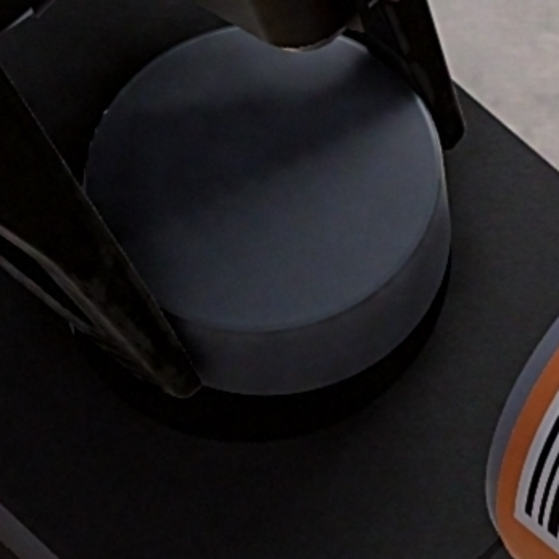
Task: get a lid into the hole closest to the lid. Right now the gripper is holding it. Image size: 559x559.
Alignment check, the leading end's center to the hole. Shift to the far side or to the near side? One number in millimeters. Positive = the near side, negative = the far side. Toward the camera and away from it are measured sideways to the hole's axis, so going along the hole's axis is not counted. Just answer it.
-1.3
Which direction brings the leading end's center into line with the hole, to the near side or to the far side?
Far side
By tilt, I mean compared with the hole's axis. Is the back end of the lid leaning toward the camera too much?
No
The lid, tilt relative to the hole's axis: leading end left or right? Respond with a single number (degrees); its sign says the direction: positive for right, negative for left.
-2
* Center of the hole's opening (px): (254, 257)
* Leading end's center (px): (273, 237)
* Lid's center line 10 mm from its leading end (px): (267, 202)
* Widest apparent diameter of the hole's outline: 393 px
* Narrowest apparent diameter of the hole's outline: 357 px
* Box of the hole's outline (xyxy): [60, 80, 450, 441]
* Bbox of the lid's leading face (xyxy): [98, 84, 449, 395]
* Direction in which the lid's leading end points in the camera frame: [0.07, 0.46, 0.89]
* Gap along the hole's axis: 8.2 mm
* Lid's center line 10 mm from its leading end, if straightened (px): (266, 208)
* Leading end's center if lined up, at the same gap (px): (248, 234)
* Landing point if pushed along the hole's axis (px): (279, 260)
